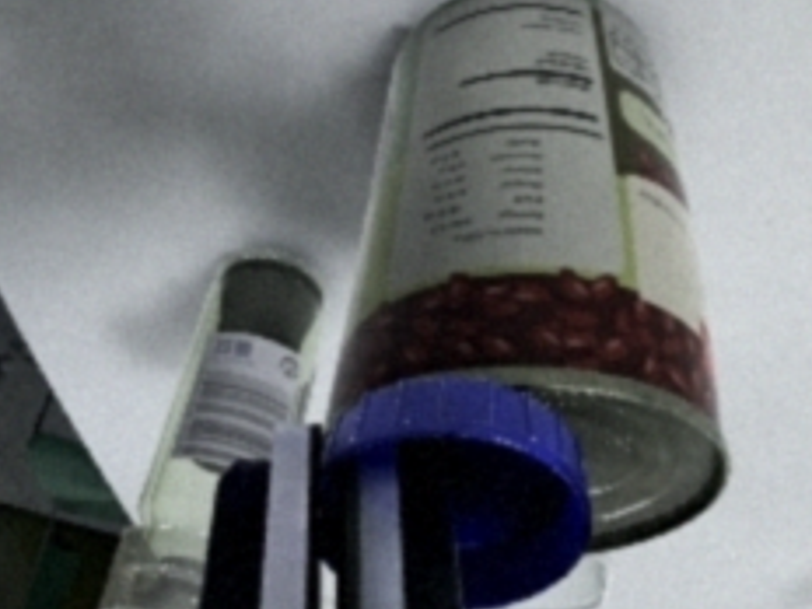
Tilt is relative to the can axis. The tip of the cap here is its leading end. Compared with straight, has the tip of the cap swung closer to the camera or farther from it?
farther
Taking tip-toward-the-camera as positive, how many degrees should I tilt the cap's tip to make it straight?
19.1 degrees
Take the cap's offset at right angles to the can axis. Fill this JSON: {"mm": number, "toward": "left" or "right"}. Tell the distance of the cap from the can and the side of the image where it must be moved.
{"mm": 11, "toward": "right"}
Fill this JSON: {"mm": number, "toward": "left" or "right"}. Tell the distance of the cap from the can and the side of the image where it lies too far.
{"mm": 11, "toward": "left"}
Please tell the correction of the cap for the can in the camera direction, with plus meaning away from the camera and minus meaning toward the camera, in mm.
+25 mm
